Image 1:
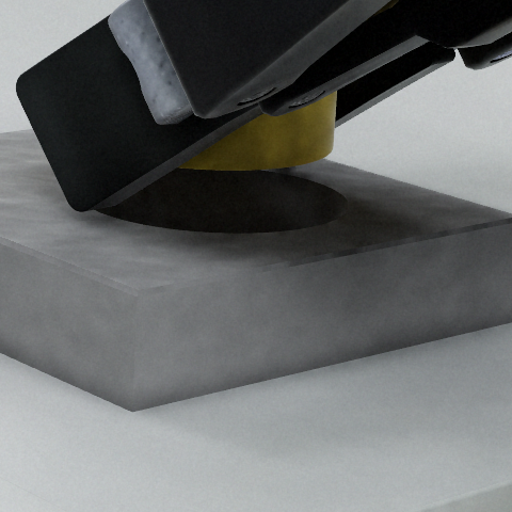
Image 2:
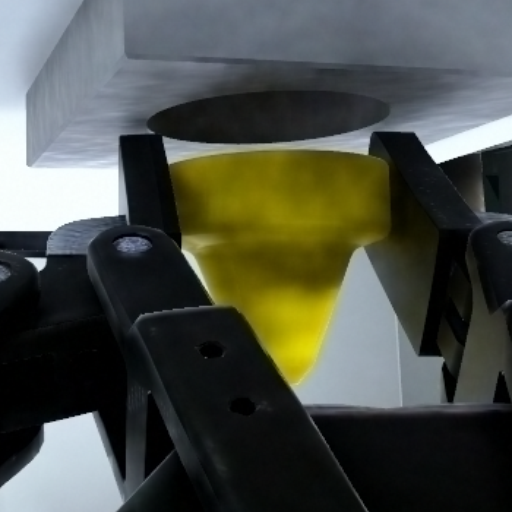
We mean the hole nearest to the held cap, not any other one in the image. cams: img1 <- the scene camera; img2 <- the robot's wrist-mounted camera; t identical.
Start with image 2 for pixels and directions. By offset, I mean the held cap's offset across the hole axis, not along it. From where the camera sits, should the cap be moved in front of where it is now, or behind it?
in front
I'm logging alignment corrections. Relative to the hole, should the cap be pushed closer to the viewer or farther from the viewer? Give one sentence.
It should be pushed closer to the viewer.
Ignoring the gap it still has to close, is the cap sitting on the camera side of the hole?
No
